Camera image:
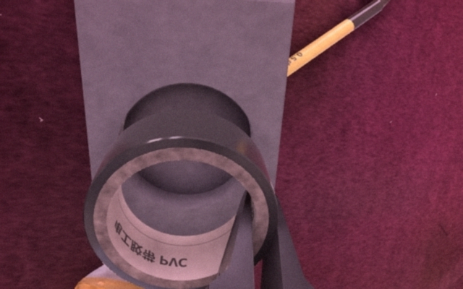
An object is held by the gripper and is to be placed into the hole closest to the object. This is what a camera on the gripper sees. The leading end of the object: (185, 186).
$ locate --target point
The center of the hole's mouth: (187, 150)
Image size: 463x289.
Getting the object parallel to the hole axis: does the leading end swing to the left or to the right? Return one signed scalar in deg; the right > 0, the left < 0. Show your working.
Leading end at (185, 186)
20 mm back along its center line: (183, 221)
If it were straight, that would be at (184, 218)
The difference has a component of 0.9 px to the left
At about 3.38 px/mm, that's 0.9 / 3.38 = 0.3 mm
Its back end leans asin(0.3 / 20) = 1° that way, so its leading end points to the right
Answer: -1

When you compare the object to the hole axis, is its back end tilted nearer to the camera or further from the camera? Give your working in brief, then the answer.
If it were straight, the object would be seen about 28° from end-on
It's seen about 32° from end-on
Its back end leans 32 - 28 = 4° further from the camera, so its leading end points nearer to the camera
Answer: Further

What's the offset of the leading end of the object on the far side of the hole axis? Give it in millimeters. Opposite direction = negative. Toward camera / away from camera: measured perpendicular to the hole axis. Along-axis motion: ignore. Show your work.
Leading end at (185, 186), hole at (187, 150)
Gap along the axis ≈ 30.6 mm
Pushed straight in, it lands at (186, 151)
Its miss has a component of 1.5 px further from the camera
Scale that way ≈ 2.16 px/mm
Offset = 1.5 / 2.16 = 0.7 mm
Answer: 0.7

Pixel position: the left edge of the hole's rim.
(117, 147)

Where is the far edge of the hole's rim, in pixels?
(185, 208)

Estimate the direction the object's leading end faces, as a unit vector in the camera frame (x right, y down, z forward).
[-0.08, -0.43, 0.90]

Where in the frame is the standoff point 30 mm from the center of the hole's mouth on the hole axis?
(186, 183)
